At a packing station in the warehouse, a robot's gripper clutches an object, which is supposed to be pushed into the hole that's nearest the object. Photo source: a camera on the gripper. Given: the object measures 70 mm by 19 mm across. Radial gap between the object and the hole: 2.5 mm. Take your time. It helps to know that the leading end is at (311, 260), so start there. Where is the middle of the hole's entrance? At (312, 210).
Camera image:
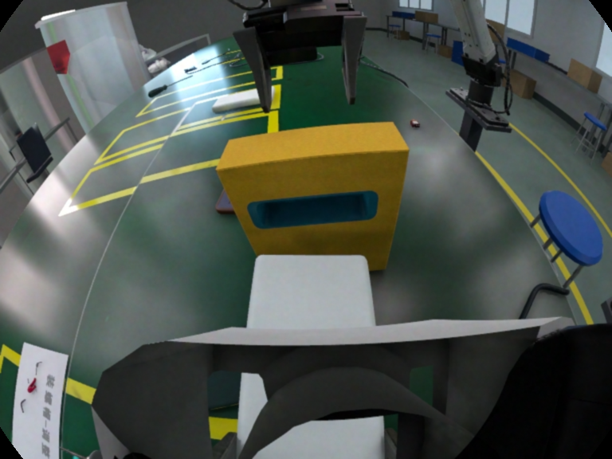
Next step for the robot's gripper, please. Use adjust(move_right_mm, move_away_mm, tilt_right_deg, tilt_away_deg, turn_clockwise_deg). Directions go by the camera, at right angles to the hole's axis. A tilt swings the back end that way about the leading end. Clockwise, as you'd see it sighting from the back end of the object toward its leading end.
adjust(1.8, -15.2, 1, 1, -7)
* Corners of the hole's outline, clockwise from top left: (254, 203), (369, 192), (367, 218), (263, 227)
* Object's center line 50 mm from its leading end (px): (311, 336)
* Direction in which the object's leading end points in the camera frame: [0.01, -0.76, 0.65]
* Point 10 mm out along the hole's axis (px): (313, 222)
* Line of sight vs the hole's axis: 46°
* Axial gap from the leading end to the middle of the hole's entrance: 29.5 mm
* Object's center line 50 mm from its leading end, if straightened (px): (312, 336)
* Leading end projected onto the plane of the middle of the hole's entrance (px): (310, 225)
